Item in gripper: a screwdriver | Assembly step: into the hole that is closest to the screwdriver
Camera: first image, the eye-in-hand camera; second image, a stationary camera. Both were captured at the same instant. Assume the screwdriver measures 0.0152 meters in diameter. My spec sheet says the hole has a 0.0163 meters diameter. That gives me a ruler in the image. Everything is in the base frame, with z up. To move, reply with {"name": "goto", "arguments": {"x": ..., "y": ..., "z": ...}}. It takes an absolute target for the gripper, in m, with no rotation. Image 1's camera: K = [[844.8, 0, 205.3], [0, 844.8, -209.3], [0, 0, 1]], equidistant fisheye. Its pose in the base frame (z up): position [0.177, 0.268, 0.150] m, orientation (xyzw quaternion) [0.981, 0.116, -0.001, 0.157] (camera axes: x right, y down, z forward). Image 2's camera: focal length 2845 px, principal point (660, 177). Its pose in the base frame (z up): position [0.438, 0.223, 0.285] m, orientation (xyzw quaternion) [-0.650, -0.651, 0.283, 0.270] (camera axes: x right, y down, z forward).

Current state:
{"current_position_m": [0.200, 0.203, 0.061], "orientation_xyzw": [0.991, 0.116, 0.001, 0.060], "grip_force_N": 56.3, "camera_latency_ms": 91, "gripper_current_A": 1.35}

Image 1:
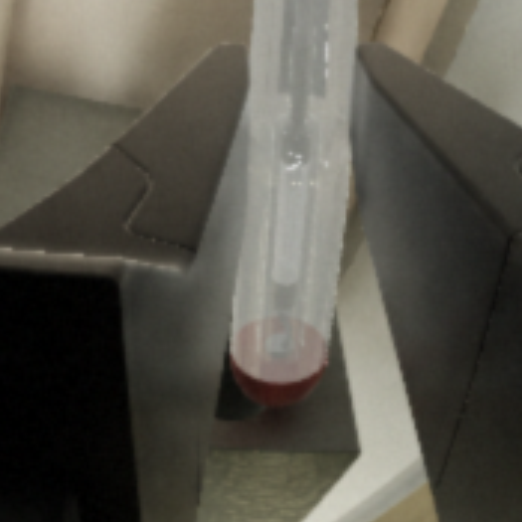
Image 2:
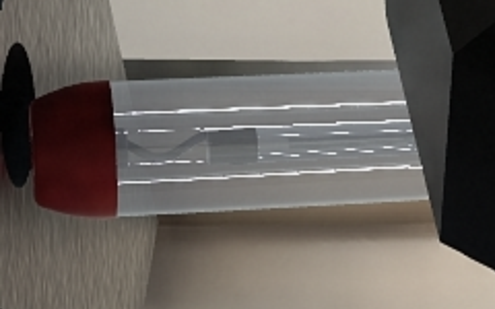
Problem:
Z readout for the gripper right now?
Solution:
0.061
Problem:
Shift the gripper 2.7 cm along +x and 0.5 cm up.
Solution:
{"name": "goto", "arguments": {"x": 0.227, "y": 0.203, "z": 0.066}}
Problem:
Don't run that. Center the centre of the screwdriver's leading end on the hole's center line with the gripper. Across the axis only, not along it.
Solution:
{"name": "goto", "arguments": {"x": 0.192, "y": 0.203, "z": 0.060}}
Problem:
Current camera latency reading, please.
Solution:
91 ms
